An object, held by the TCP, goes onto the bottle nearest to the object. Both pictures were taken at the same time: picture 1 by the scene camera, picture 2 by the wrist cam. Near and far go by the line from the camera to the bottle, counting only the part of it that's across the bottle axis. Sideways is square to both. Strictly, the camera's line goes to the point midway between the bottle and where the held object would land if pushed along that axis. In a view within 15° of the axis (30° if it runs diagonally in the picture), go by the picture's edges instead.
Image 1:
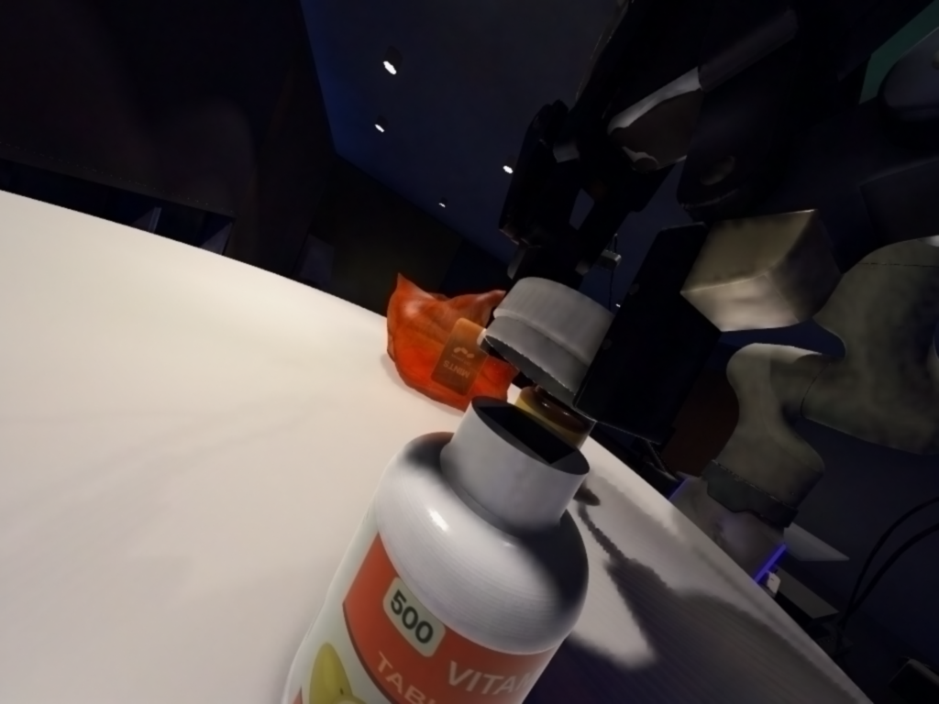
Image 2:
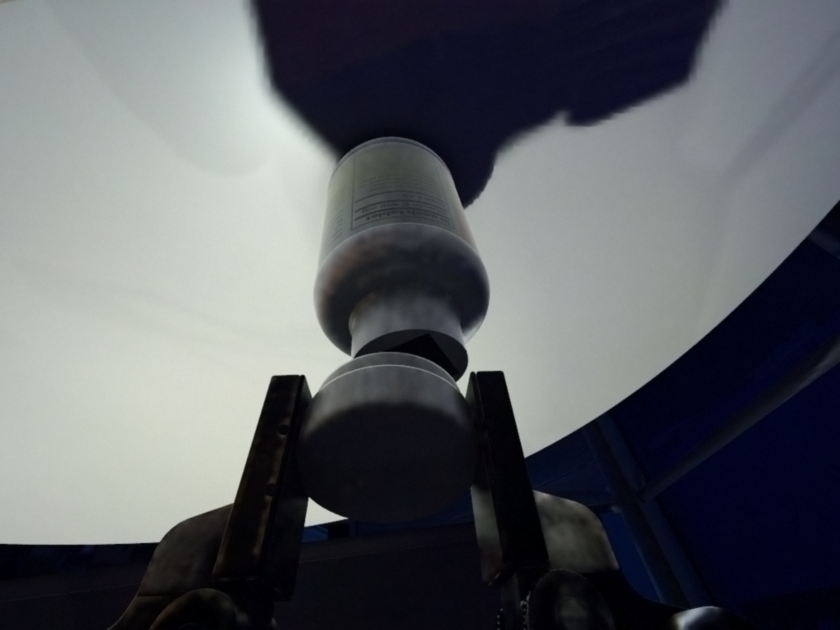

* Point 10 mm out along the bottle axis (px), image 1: [547, 394]
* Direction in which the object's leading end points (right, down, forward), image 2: [-0.06, -0.51, 0.86]

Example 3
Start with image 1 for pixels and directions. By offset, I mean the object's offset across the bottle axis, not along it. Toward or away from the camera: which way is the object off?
Away from the camera

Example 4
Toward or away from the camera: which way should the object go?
Toward the camera

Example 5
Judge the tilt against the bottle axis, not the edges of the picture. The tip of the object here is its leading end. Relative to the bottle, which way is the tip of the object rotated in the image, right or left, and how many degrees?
Left, 9 degrees
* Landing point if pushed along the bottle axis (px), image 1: [515, 415]
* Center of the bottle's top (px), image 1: [528, 429]

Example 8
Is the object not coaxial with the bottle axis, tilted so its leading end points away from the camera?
No

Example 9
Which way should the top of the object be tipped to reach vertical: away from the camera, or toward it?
toward
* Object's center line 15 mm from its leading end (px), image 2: [388, 462]
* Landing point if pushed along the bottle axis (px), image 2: [387, 370]
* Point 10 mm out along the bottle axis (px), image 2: [413, 400]
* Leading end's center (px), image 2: [389, 411]
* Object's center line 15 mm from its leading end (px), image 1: [571, 332]
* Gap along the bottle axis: 12.3 mm
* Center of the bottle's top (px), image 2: [410, 368]
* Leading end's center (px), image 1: [536, 376]

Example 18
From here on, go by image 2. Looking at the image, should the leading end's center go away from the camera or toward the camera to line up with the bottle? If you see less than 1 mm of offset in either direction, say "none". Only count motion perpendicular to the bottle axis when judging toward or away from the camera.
none
